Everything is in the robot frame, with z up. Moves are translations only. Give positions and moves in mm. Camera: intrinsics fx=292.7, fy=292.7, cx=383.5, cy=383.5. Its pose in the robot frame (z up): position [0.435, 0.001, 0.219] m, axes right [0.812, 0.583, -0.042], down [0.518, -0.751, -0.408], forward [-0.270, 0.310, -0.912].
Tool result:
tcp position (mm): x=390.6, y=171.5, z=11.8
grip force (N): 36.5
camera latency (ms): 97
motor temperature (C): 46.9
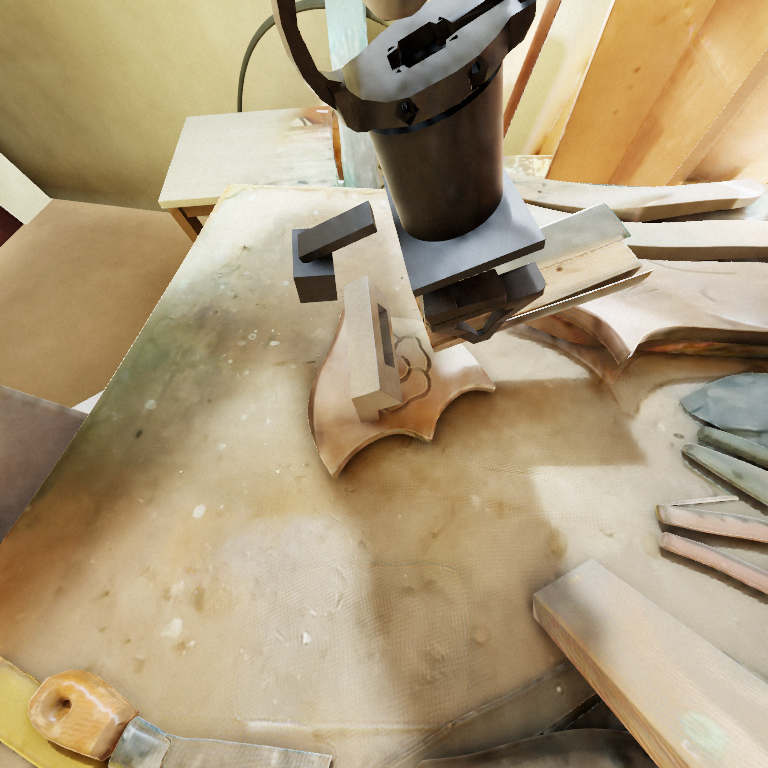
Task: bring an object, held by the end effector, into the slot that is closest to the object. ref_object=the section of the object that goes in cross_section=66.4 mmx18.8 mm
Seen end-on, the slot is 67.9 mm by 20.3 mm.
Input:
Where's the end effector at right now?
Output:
x=390.6, y=171.5, z=11.8
